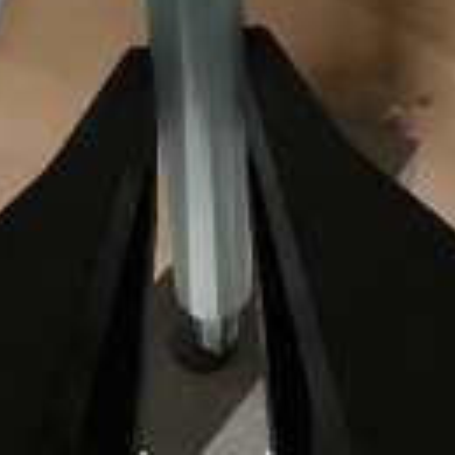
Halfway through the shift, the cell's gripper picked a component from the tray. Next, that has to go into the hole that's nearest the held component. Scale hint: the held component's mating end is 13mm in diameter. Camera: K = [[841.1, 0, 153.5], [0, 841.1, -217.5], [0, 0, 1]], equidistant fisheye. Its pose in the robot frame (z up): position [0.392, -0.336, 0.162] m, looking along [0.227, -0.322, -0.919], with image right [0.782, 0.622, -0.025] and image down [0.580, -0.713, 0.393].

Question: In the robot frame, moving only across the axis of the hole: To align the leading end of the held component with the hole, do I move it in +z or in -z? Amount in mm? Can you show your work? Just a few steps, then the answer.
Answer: Move right ≈ -2.4 mm, along [0.73, 0.68, -0.03]
Move away from the camera ≈ 4.7 mm, along [-0.03, -0.02, -1.00]
z: -2.4 × -0.03 + 4.7 × -1.0 = -4.6 mm
=> 4.6 mm -z
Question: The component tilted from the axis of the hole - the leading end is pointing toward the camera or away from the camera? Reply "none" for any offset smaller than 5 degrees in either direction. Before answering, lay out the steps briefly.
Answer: If it were straight, the component would be seen about 28° from end-on
It's seen about 29° from end-on
Its rear end leans 29 - 28 = 1° away from the camera, so its leading end points toward the camera
=> none
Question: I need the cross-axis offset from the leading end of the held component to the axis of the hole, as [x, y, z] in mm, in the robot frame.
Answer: [-1.9, -1.8, -4.6]
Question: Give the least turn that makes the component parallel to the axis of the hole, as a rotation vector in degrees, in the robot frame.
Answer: [1, 1, 0]
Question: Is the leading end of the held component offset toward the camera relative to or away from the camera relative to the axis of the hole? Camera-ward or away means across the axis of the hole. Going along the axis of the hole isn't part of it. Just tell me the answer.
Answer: toward
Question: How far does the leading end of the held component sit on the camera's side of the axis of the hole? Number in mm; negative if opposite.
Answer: 4.7
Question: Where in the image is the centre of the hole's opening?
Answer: (204, 344)
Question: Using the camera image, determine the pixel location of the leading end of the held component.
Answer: (217, 352)
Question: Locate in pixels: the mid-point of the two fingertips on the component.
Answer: (198, 69)
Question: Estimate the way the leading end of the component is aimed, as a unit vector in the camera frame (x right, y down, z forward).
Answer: [0.08, 0.93, 0.37]
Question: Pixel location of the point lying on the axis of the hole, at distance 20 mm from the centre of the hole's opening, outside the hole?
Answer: (201, 296)
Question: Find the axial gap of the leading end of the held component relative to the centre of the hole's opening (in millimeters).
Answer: 4.7
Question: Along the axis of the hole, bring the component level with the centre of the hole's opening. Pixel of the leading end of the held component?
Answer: (217, 362)
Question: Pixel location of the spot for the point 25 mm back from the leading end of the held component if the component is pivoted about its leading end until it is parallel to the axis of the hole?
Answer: (214, 289)
